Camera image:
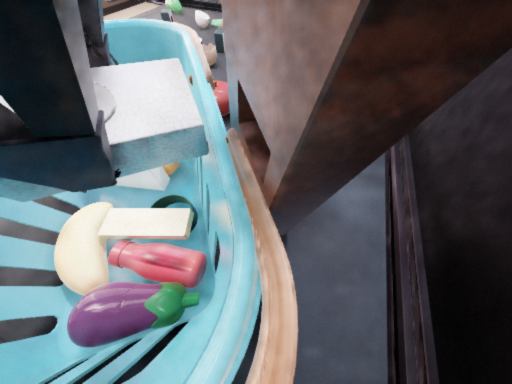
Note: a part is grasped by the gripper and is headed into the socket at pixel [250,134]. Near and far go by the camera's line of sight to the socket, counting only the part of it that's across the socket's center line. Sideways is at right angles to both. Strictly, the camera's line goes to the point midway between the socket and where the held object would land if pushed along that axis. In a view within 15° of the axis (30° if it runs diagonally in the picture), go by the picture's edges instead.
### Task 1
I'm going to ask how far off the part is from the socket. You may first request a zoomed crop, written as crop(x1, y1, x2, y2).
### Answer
crop(90, 0, 320, 230)
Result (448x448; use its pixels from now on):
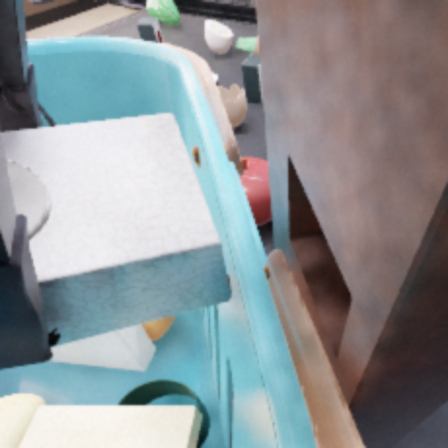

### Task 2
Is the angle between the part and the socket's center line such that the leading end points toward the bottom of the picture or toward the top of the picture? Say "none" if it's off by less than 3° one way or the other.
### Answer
none

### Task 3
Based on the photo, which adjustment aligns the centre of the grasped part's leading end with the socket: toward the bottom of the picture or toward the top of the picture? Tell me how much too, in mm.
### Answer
Down, 13.0 mm

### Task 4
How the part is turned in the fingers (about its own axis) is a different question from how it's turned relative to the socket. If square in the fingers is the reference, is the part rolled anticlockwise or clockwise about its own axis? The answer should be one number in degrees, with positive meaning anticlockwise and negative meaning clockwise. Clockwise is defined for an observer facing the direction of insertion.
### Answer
-17

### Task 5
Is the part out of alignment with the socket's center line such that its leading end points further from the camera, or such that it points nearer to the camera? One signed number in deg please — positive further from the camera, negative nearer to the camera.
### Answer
4

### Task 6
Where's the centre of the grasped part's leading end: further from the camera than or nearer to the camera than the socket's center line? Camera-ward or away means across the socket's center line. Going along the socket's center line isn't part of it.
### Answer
Further

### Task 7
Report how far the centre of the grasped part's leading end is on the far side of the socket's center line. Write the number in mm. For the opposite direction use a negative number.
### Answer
18.7

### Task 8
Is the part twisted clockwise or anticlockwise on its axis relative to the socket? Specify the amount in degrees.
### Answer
Clockwise, 7°

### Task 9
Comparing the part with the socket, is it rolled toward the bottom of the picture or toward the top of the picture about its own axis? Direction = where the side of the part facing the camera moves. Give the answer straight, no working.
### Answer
Down

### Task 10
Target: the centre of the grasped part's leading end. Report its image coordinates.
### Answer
(204,213)

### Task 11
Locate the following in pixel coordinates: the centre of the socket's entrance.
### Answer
(313,261)

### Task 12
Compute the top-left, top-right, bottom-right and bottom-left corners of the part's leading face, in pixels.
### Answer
(172,110), (222,243), (232,301), (192,192)

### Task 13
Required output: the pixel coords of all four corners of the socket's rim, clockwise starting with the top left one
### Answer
(287,151), (352,297), (336,360), (289,239)

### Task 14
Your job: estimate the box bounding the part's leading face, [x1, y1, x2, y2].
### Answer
[172, 110, 232, 301]

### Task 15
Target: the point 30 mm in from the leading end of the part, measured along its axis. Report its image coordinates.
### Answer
(51,242)

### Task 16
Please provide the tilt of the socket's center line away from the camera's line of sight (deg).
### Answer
76°

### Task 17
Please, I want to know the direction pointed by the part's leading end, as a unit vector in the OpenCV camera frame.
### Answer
[0.92, -0.31, 0.25]

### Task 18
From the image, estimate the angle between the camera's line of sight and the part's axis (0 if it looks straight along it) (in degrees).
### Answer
86°

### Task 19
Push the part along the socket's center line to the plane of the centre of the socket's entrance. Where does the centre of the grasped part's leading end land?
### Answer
(281,199)
